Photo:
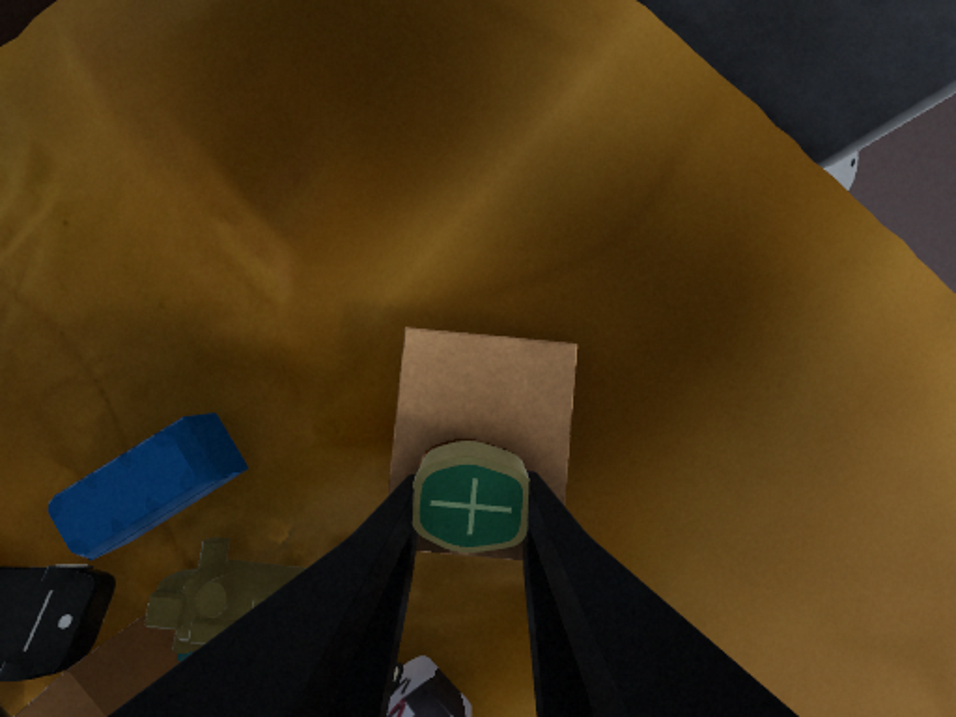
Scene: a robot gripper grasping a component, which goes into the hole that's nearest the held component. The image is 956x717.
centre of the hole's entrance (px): (469, 481)
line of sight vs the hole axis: 14°
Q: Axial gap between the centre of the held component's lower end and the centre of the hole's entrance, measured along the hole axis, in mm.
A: Can't tell exactly from nearly end-on: roughly 0 to 12 mm. A side view would settle it.
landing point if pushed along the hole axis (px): (471, 479)
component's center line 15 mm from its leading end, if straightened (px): (471, 499)
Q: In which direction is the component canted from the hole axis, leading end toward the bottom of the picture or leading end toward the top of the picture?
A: up
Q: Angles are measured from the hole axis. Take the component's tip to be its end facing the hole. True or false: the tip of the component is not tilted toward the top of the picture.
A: False
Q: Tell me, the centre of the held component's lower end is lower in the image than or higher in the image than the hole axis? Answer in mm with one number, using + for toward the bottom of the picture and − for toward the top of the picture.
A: -1
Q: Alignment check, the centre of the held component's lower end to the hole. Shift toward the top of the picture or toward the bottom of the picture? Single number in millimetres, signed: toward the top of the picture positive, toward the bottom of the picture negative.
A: -1
